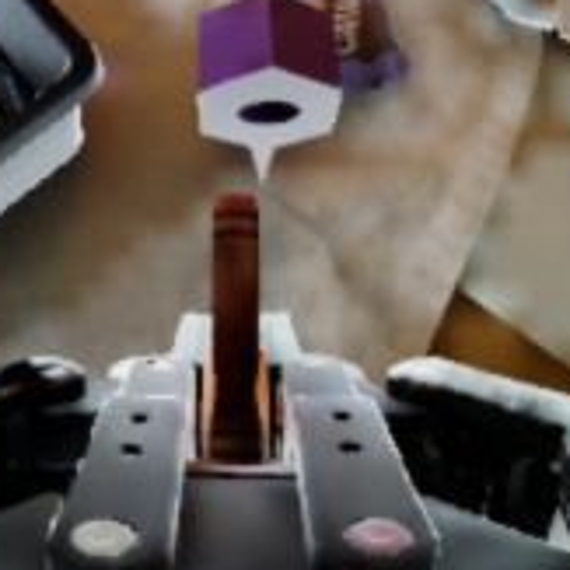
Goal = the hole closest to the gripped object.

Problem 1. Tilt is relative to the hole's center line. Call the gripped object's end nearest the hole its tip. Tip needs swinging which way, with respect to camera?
Away from the camera.

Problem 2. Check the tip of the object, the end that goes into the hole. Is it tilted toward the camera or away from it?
Toward the camera

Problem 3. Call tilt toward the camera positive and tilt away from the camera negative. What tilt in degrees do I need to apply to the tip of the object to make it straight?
-4°

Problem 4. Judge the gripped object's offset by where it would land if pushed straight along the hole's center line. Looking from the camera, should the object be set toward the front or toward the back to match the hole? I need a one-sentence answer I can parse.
It should be set toward the front.

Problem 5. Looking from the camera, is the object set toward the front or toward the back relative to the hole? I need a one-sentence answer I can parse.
It is set toward the back.

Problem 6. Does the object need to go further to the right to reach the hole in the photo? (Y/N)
Y

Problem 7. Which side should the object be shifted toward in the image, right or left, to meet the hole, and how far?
Right, 10.1 mm
